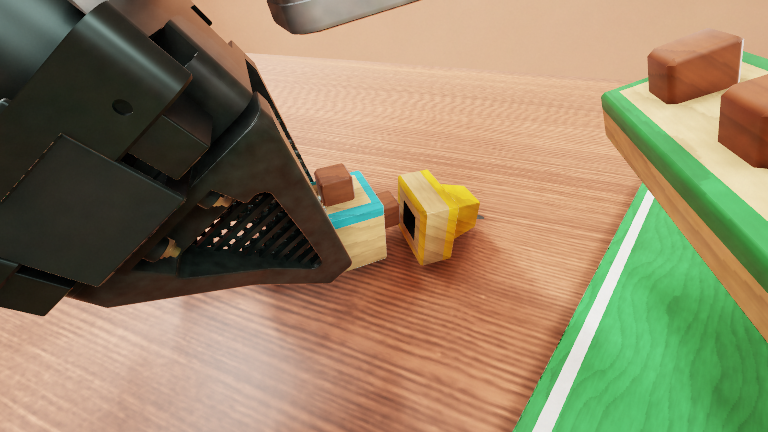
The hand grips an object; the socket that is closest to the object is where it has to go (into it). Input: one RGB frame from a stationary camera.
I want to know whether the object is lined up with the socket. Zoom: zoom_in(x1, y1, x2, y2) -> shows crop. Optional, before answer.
zoom_in(300, 150, 420, 270)
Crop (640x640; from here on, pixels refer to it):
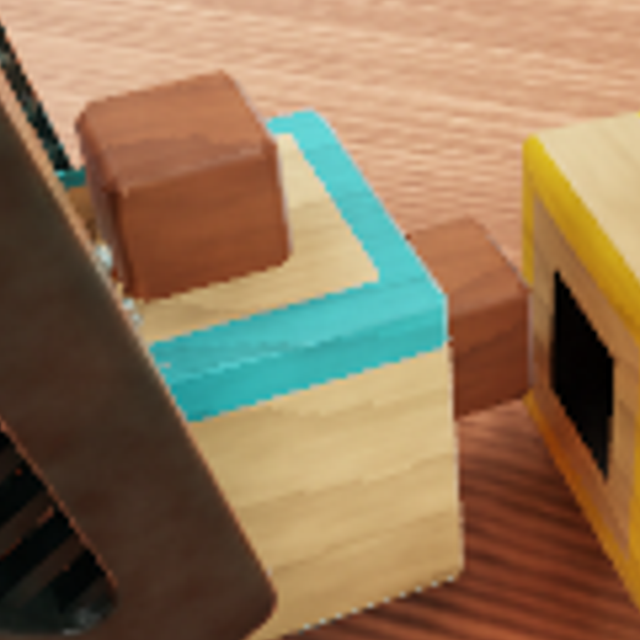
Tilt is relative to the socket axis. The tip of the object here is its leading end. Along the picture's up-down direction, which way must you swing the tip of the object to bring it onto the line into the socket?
Downward
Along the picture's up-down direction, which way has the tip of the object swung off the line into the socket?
Upward
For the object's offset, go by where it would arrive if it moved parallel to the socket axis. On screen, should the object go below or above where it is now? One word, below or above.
below
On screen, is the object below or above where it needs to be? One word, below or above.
above
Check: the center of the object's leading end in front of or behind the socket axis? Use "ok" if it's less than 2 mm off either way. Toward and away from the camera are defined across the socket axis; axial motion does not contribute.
behind
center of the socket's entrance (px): [580, 374]
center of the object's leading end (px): [509, 303]
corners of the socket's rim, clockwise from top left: [552, 263], [615, 360], [608, 487], [549, 387]
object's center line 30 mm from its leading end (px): [187, 397]
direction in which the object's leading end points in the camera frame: [0.93, -0.28, 0.26]
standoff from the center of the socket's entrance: 2.9 mm
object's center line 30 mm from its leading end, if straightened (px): [181, 376]
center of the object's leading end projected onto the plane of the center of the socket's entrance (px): [539, 297]
